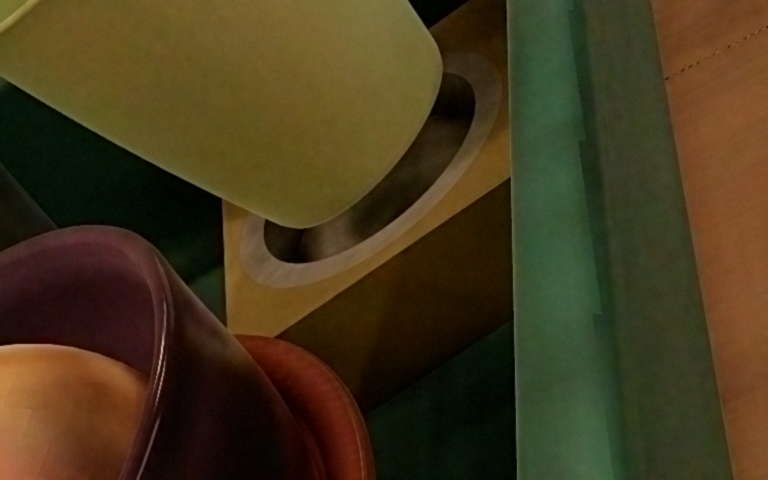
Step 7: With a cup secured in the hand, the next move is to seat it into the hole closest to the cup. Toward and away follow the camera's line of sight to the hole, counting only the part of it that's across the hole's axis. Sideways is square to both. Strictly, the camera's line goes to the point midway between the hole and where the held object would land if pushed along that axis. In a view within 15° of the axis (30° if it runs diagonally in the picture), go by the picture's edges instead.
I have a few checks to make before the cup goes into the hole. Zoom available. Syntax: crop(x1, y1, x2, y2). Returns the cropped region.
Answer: crop(140, 0, 570, 430)
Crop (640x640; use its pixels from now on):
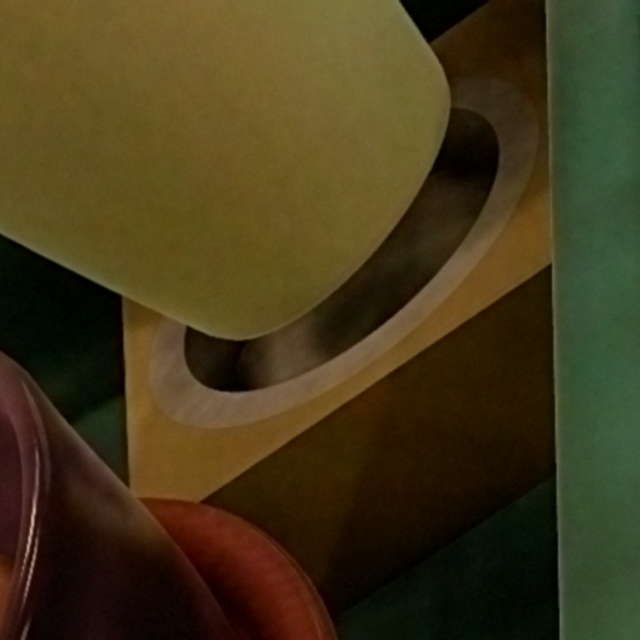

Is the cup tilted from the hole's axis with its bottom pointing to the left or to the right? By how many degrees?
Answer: right, 8 deg

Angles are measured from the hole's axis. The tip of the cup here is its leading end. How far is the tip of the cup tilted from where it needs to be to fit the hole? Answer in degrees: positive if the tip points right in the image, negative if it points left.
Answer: +8°

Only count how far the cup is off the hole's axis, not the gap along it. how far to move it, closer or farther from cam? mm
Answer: closer, 2 mm

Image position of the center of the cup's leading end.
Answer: (326, 201)

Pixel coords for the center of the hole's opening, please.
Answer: (337, 245)

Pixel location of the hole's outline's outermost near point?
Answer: (395, 314)

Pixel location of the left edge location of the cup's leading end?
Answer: (211, 330)

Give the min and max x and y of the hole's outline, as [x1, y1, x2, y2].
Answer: [183, 108, 498, 392]

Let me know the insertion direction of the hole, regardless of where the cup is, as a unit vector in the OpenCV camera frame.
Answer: [0.58, 0.66, 0.47]

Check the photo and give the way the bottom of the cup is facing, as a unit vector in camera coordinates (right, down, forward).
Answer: [0.69, 0.57, 0.45]

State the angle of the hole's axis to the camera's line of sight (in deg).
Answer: 65 deg

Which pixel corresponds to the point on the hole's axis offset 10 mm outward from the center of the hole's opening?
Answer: (297, 199)

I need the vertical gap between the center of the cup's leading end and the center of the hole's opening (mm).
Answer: 5 mm

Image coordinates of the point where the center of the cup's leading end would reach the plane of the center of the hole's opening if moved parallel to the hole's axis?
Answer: (348, 227)

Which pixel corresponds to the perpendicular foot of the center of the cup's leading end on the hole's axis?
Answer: (315, 220)
